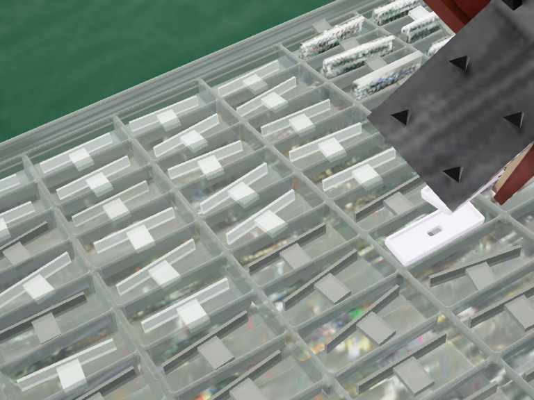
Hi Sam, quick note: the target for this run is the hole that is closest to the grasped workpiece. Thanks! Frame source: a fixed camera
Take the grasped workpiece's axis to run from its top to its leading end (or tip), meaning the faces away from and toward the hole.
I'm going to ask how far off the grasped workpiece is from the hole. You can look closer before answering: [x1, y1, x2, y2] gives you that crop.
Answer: [244, 80, 534, 370]
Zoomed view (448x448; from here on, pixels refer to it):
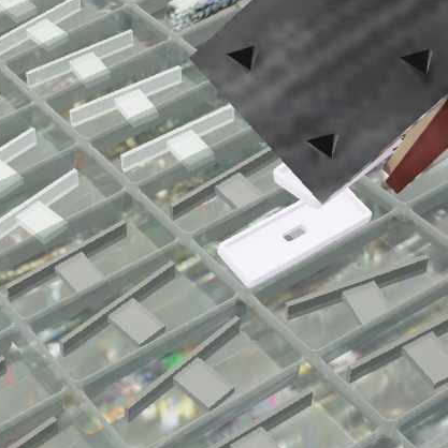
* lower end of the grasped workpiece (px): (360, 147)
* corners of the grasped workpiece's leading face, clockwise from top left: (272, 181), (400, 85), (447, 112), (317, 212)
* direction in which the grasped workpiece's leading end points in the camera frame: [0.19, 0.68, 0.71]
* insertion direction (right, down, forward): [0.16, 0.76, 0.63]
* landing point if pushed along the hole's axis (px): (361, 279)

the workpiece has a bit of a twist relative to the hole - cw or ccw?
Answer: ccw

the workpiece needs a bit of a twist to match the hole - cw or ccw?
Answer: cw

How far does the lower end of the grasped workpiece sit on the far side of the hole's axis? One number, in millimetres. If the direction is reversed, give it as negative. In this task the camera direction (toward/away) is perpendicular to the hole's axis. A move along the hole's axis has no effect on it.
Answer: 0

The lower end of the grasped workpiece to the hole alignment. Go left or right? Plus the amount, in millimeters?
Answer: 0 mm

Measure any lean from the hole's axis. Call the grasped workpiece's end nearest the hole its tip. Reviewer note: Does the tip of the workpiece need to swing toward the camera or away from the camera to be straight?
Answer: The tip needs to swing 6° toward the camera.
